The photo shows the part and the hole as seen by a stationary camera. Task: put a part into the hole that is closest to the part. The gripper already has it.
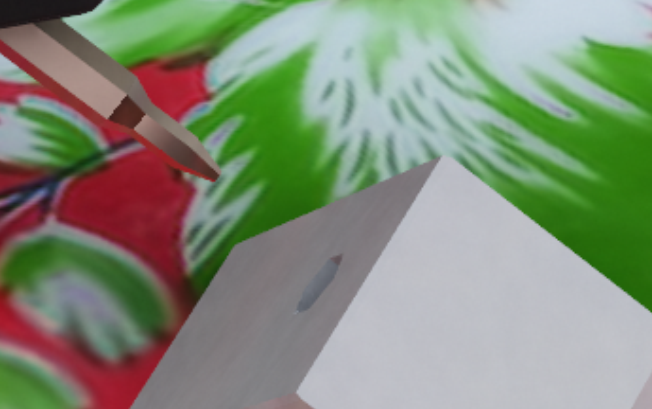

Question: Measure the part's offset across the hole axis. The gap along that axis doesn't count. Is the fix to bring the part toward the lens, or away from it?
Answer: Away from the lens, 4.1 mm.
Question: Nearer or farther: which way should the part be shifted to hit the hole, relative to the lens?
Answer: Farther
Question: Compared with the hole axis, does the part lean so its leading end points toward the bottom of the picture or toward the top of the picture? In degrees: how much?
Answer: 0°
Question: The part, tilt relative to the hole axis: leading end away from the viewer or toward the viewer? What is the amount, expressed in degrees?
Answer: 1° toward
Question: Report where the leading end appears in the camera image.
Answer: [217, 176]
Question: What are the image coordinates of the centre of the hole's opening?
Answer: [319, 283]
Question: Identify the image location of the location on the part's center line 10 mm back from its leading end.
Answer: [105, 92]
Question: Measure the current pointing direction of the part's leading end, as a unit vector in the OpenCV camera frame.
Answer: [0.77, 0.60, 0.23]
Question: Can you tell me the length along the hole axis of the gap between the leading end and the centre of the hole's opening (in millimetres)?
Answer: 11.6
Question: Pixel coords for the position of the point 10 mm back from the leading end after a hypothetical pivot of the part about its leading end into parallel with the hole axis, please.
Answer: [106, 92]
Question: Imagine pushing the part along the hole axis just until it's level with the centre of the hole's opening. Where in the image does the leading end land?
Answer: [344, 272]
